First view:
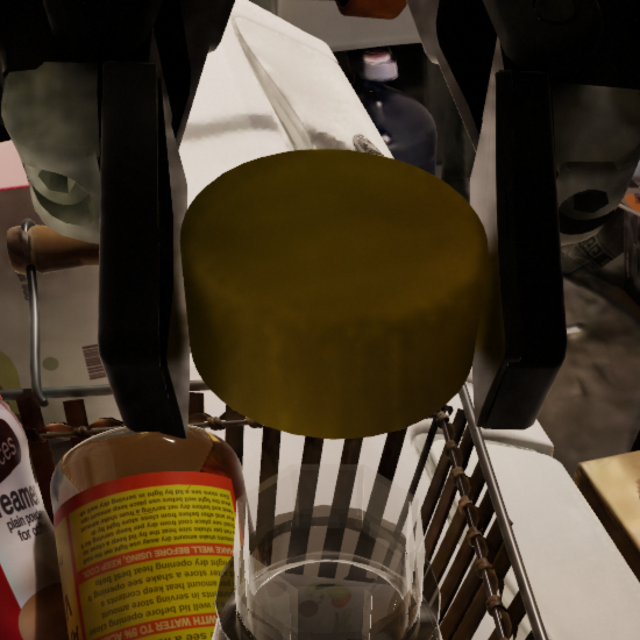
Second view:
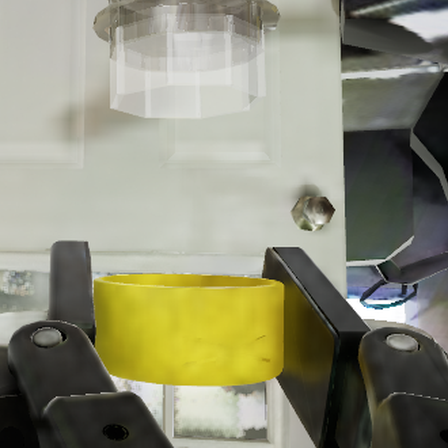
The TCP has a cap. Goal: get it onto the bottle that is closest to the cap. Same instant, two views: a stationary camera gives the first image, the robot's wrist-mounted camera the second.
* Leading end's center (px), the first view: [333, 340]
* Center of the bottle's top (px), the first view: [329, 524]
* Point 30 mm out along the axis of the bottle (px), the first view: [330, 351]
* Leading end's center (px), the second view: [187, 280]
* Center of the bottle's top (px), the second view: [185, 103]
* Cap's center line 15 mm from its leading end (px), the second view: [186, 362]
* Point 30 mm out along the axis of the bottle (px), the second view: [186, 264]
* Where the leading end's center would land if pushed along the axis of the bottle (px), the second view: [186, 105]
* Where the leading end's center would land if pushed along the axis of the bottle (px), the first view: [332, 531]
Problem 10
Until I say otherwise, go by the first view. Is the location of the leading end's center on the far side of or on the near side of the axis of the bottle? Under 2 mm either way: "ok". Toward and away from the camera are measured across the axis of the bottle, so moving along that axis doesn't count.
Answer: ok
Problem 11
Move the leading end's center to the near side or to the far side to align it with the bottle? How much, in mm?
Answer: Far side, 1.6 mm
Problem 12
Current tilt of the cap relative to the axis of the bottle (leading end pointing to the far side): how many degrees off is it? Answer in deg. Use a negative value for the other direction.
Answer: 6
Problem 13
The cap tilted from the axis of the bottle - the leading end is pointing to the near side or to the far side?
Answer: Far side
